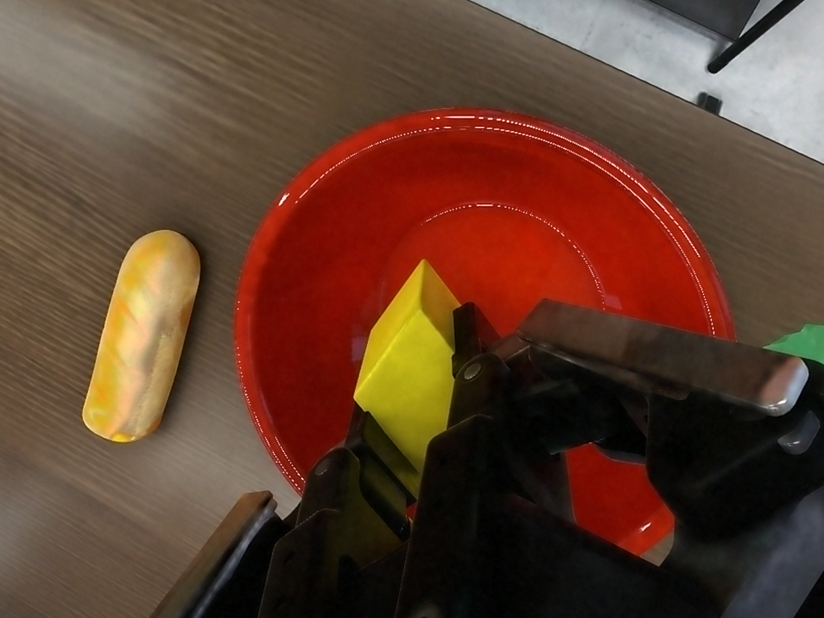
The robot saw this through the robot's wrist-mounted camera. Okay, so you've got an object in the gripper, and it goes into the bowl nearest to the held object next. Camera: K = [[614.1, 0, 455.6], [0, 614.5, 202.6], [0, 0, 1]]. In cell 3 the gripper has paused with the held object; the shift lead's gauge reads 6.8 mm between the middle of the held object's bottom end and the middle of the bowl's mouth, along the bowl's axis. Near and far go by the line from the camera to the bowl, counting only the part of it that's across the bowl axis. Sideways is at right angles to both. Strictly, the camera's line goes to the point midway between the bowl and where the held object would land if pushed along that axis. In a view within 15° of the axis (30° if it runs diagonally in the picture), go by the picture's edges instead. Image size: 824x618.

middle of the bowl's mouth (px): [462, 368]
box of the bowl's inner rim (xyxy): [249, 132, 713, 578]
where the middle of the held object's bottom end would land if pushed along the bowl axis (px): [441, 335]
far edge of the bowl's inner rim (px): [368, 542]
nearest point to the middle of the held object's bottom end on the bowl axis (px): [458, 378]
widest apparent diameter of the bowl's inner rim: 476 px
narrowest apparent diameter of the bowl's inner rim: 432 px
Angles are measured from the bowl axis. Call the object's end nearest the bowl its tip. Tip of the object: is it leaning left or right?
Left.
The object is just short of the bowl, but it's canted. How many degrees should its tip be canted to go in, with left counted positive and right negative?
-13°
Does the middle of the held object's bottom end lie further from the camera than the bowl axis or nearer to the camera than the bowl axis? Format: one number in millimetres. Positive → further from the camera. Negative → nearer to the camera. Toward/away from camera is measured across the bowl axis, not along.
-6.2
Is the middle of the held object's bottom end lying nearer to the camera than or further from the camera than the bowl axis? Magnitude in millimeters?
6.2 mm nearer
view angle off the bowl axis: 27°
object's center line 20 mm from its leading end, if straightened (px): [418, 372]
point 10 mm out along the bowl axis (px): [456, 382]
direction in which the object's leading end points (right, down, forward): [-0.01, -0.24, 0.97]
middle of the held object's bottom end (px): [436, 344]
